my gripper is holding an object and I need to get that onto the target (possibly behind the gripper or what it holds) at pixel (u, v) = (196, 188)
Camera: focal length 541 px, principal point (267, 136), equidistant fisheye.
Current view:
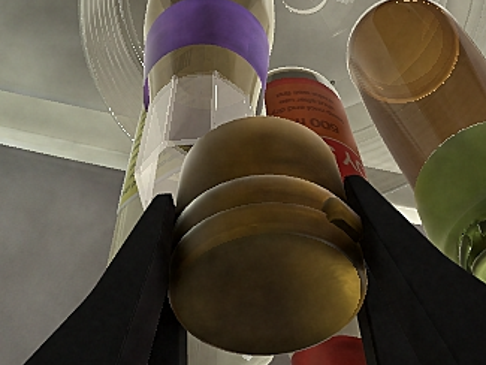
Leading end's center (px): (259, 183)
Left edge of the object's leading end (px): (179, 183)
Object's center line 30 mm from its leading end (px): (267, 288)
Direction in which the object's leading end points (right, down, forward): [-0.06, -0.53, 0.85]
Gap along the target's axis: 3.6 mm
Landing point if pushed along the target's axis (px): (258, 172)
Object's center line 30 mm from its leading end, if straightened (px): (268, 293)

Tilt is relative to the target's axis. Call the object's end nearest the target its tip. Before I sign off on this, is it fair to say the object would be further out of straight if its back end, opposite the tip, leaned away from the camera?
No

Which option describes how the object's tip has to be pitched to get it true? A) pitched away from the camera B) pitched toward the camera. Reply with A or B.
B

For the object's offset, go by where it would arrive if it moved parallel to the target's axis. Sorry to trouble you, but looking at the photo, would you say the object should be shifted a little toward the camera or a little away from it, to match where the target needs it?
away

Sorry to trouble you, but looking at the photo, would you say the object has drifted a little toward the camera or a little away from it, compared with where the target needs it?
toward

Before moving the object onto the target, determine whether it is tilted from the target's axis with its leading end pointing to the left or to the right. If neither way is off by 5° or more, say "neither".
neither
